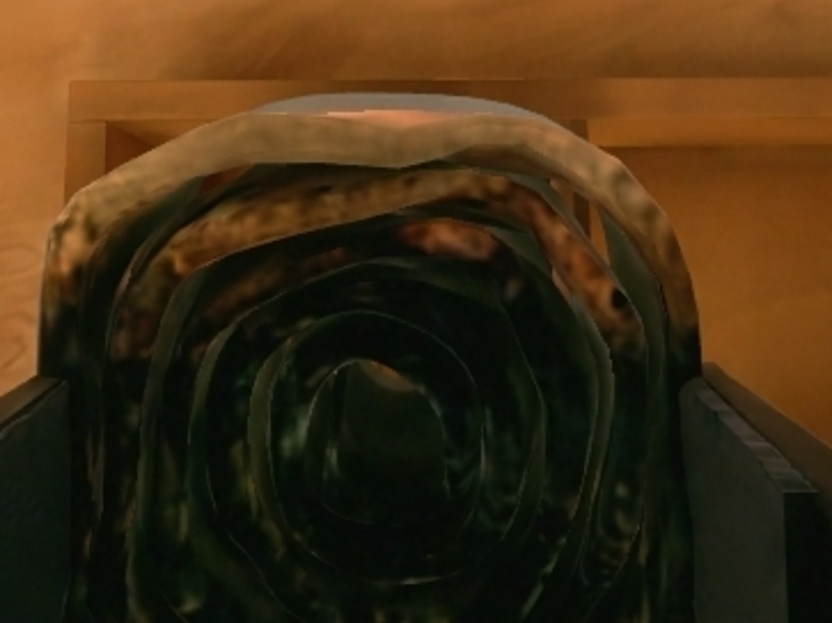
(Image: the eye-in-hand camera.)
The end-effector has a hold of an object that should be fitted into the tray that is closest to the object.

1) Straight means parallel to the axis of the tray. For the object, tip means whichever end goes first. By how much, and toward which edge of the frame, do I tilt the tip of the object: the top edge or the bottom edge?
13° toward the bottom edge
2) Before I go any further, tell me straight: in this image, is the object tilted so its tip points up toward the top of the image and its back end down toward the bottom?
Yes
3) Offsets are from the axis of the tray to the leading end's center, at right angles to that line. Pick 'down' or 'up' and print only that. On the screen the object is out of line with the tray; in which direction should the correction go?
down
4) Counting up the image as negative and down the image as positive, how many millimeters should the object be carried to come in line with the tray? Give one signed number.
+4 mm
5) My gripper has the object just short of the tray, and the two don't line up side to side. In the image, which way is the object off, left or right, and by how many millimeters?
Right, 11 mm
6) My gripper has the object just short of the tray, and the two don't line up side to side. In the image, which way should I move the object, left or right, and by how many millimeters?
Left, 11 mm
